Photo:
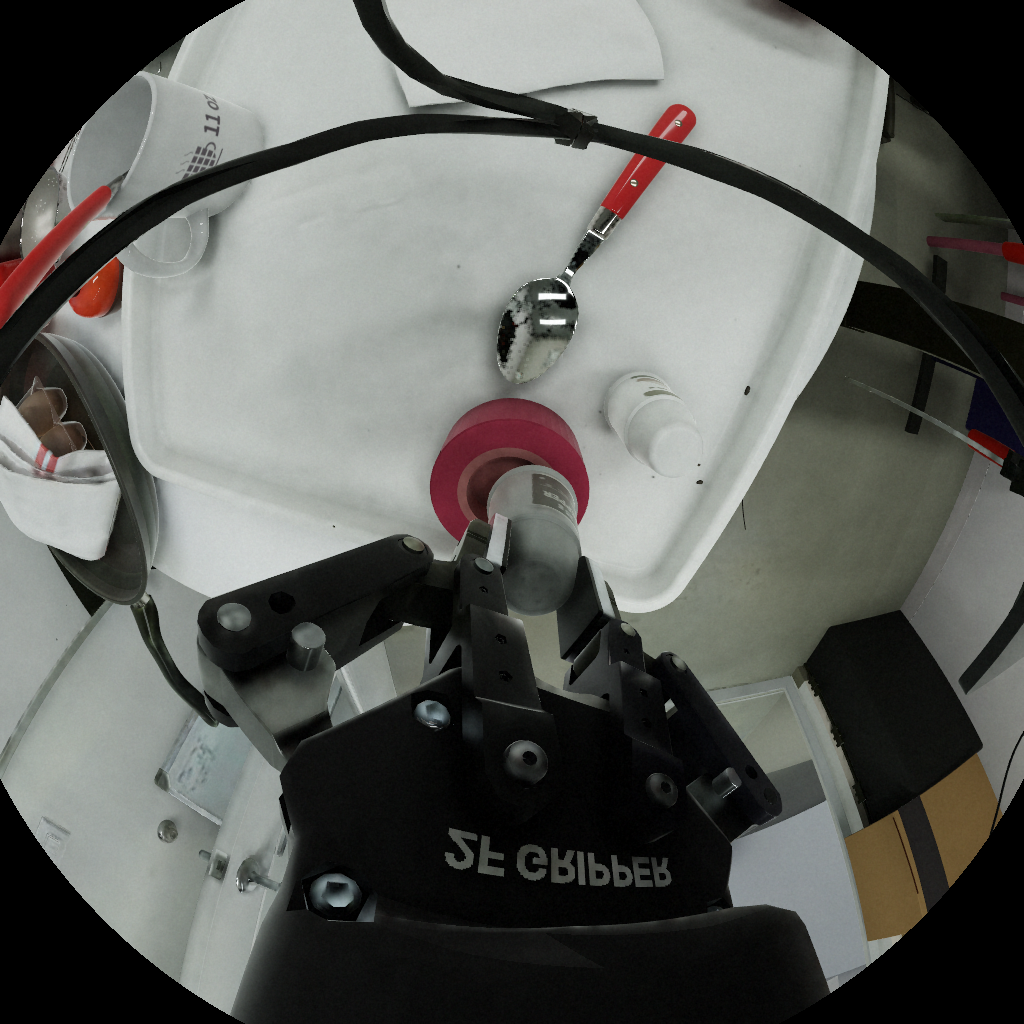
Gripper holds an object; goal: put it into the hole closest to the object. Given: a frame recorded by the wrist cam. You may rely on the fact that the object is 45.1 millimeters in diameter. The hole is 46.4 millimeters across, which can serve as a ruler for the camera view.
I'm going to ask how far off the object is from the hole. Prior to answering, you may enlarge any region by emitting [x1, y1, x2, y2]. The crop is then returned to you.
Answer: [410, 410, 690, 690]
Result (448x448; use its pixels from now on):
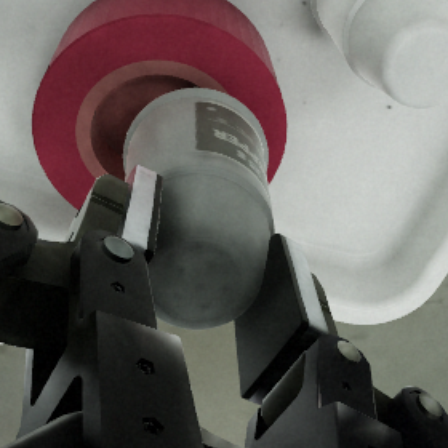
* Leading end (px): (195, 156)
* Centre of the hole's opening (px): (158, 137)
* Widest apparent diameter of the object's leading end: 144 px
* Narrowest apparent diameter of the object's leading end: 133 px
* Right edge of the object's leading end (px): (267, 158)
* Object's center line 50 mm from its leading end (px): (196, 233)
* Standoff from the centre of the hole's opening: 16.5 mm
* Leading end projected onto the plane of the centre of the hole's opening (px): (194, 130)
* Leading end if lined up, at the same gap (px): (156, 163)
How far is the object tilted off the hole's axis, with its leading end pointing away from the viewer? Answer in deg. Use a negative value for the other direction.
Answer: 10
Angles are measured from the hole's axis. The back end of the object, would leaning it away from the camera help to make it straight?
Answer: Yes
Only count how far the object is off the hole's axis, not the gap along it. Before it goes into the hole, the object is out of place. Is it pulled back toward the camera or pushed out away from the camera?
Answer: Pulled back
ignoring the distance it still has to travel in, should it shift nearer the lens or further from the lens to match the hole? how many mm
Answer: further from the lens, 2.9 mm
